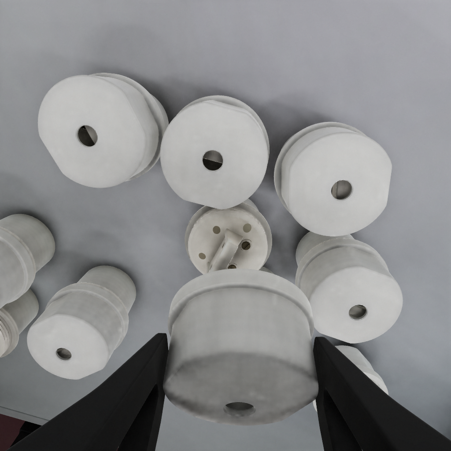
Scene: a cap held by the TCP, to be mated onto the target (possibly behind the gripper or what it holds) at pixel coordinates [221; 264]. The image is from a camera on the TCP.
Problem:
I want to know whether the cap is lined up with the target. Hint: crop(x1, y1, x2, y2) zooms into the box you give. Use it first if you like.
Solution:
crop(70, 190, 330, 450)
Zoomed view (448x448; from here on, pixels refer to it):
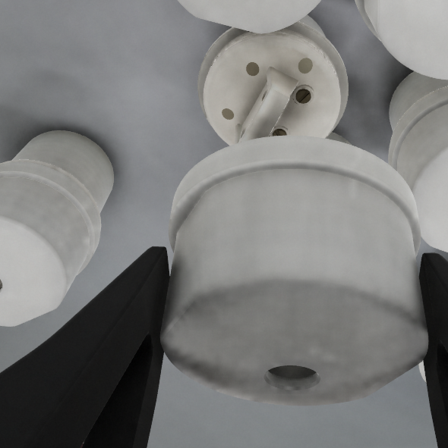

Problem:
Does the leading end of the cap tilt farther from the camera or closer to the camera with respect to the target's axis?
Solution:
closer

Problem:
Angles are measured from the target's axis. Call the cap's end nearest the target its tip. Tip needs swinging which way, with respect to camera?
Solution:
Away from the camera.
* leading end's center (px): x=293, y=219
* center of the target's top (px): x=260, y=128
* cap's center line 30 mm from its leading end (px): x=292, y=370
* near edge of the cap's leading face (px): x=303, y=134
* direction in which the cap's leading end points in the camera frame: [0.04, -0.61, 0.79]
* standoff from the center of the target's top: 39 mm
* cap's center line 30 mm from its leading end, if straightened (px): x=291, y=338
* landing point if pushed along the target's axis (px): x=294, y=129
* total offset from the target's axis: 9 mm
